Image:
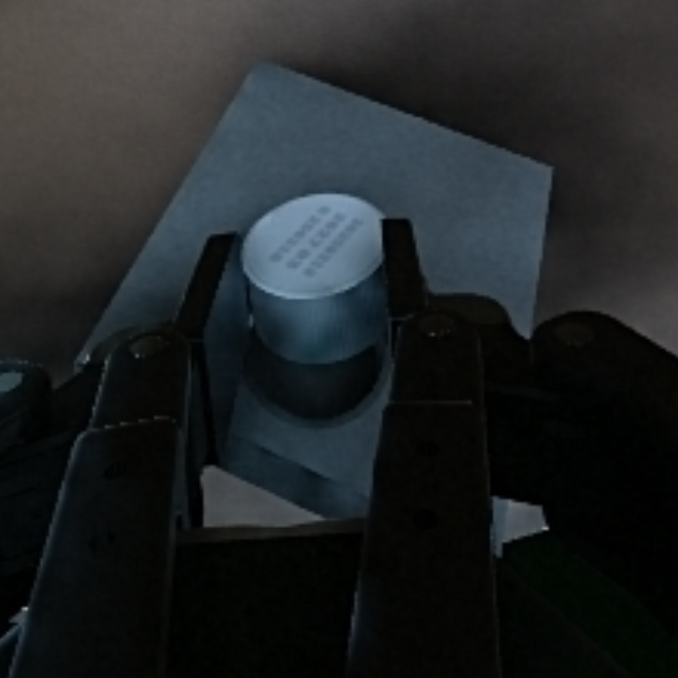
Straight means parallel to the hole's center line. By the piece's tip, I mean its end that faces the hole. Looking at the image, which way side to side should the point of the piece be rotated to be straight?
Left
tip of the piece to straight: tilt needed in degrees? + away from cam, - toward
+17°
